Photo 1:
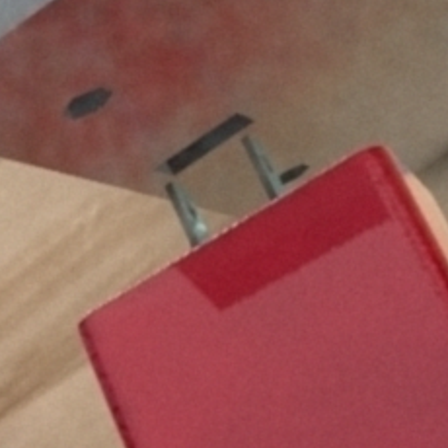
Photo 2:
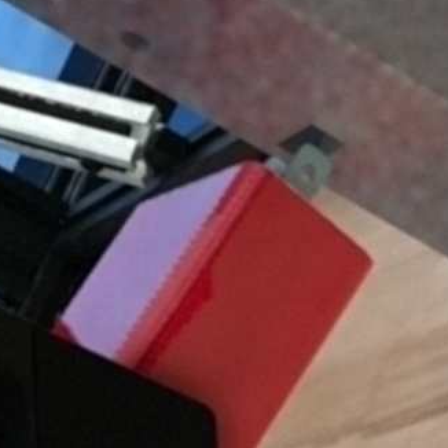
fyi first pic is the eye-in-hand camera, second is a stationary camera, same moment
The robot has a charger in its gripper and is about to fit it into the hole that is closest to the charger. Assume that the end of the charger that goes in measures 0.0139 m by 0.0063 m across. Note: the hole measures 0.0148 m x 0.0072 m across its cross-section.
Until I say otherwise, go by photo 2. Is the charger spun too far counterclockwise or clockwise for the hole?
Clockwise

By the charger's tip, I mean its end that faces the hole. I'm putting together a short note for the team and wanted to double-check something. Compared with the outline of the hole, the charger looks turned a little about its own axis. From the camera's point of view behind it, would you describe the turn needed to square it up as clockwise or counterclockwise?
Counterclockwise

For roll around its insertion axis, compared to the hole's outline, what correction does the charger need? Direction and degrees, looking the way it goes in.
Counterclockwise 4°

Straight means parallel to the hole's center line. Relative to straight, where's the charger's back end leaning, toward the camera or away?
It's leaning toward the camera.

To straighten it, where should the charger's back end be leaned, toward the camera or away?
It should be leaned away from the camera.

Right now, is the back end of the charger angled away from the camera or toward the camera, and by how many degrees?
Toward the camera, 2 degrees

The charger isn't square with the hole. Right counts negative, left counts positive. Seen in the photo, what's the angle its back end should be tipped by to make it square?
-9°
